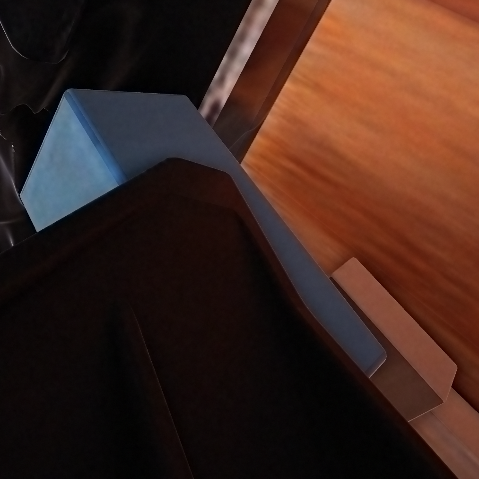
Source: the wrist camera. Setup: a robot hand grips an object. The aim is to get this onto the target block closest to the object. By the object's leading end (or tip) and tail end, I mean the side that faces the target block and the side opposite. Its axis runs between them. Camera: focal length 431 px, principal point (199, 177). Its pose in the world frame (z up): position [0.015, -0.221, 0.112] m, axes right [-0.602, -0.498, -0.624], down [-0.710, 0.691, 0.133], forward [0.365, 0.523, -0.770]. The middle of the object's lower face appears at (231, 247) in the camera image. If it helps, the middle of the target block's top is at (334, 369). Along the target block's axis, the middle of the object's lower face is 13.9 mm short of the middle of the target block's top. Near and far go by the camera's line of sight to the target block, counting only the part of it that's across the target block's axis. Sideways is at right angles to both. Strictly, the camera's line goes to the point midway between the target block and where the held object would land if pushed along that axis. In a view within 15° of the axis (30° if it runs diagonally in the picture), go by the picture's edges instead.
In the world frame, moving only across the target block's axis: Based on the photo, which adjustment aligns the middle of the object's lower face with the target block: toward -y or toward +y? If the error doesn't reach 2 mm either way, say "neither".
+y
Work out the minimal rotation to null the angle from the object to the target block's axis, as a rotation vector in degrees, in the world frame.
[1, -4, 0]
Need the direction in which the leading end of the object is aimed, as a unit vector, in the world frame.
[-0.08, -0.02, -1.00]
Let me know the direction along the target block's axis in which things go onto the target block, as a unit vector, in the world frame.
[0.00, 0.00, -1.00]
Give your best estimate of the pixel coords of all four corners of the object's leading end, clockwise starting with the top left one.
(186, 92), (393, 355), (281, 419), (131, 180)
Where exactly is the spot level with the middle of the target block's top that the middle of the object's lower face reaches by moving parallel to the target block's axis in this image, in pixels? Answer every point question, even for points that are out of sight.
(266, 231)
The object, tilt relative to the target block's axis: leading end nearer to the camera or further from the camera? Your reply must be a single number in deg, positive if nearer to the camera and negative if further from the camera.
1
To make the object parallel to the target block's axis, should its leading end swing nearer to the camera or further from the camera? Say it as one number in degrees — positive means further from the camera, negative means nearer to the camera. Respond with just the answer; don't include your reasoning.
1
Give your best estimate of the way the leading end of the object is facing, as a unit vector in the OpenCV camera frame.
[0.68, -0.09, 0.73]
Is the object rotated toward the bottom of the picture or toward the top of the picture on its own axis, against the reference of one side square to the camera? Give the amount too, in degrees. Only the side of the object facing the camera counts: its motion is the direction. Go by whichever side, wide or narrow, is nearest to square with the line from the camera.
up, 21 degrees
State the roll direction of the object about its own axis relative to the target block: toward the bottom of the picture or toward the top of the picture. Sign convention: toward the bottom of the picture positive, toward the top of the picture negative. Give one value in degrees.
2
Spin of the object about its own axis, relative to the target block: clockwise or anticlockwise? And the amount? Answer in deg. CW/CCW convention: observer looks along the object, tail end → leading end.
clockwise, 2 degrees
